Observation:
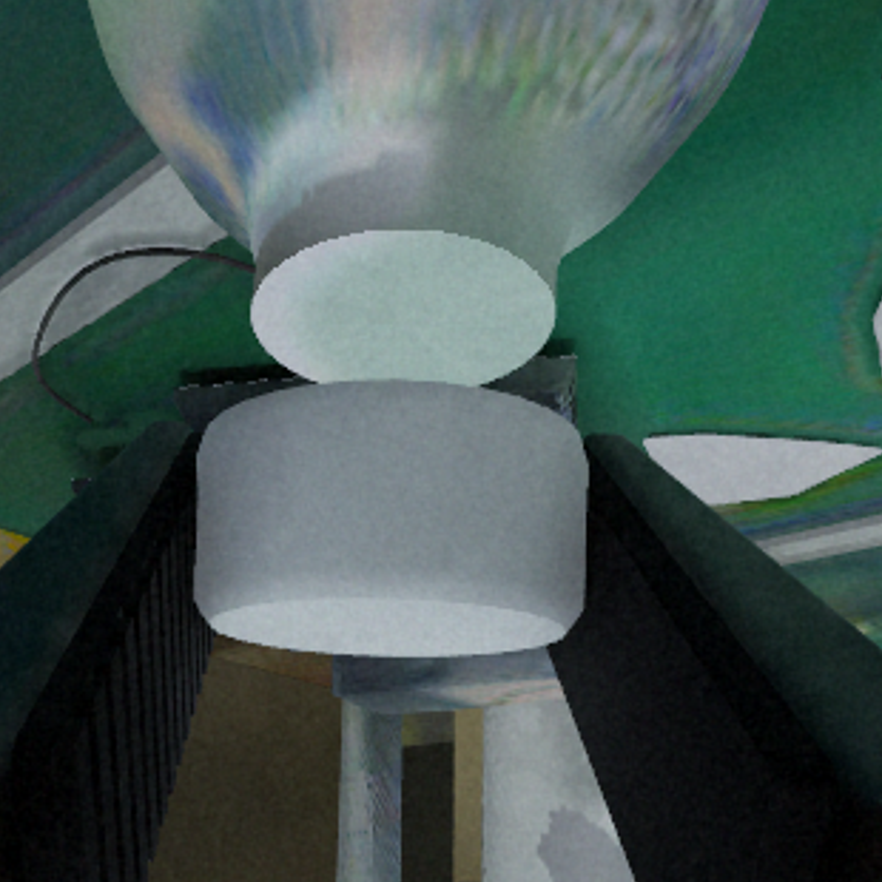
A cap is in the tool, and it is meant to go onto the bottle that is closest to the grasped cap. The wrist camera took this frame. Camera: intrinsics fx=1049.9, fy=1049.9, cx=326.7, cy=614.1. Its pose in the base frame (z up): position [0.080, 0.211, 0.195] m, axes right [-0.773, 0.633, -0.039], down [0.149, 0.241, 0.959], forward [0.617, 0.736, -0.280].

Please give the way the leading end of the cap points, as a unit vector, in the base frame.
[-0.07, -0.09, -0.99]
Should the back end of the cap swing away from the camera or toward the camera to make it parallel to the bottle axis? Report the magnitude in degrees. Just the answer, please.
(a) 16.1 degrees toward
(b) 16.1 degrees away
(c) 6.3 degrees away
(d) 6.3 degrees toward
d
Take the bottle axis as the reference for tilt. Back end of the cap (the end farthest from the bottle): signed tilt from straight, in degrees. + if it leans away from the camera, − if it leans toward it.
6.3°
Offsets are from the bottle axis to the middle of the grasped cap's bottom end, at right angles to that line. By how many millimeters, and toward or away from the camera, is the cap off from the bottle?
2.0 mm toward the camera.
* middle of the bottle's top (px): (401, 324)
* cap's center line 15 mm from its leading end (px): (386, 610)
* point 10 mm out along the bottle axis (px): (399, 415)
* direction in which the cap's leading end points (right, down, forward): [0.03, -0.98, 0.17]
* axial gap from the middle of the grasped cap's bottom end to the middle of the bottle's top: 14.9 mm
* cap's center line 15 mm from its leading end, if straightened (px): (386, 606)
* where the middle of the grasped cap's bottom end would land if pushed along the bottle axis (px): (393, 313)
